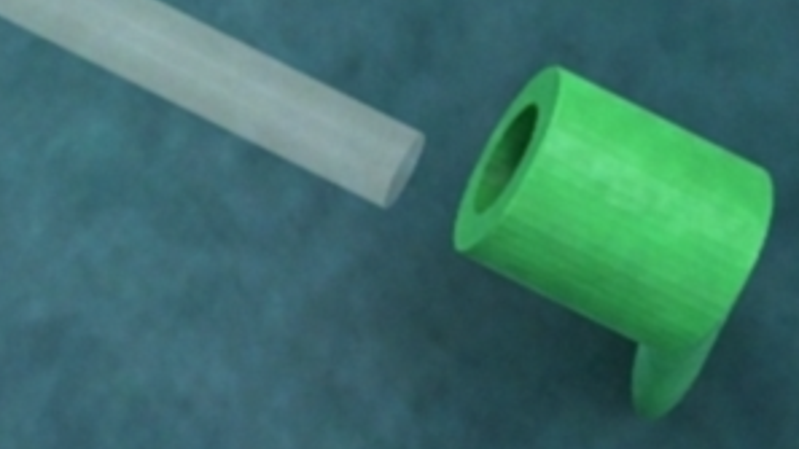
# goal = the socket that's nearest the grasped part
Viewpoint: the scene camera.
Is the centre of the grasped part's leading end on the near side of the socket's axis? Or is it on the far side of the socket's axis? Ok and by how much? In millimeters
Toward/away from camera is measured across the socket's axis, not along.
Near side, 5 mm
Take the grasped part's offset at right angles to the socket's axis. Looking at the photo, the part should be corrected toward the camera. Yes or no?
No
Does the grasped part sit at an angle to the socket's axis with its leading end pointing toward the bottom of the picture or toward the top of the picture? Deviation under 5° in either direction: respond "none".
none
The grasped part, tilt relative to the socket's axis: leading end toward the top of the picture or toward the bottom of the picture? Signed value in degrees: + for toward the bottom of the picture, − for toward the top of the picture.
0
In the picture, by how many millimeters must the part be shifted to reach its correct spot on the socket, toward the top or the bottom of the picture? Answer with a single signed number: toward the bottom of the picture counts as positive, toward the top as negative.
-7 mm
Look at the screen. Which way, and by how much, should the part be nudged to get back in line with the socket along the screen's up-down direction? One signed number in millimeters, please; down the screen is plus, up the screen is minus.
-7 mm
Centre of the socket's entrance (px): (505, 158)
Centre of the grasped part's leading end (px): (404, 171)
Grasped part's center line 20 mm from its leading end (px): (266, 102)
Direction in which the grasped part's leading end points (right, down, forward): [0.89, 0.45, 0.02]
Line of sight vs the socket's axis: 77°
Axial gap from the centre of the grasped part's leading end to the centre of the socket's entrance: 12 mm
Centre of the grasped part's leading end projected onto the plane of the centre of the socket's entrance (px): (487, 212)
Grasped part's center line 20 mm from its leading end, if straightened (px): (266, 102)
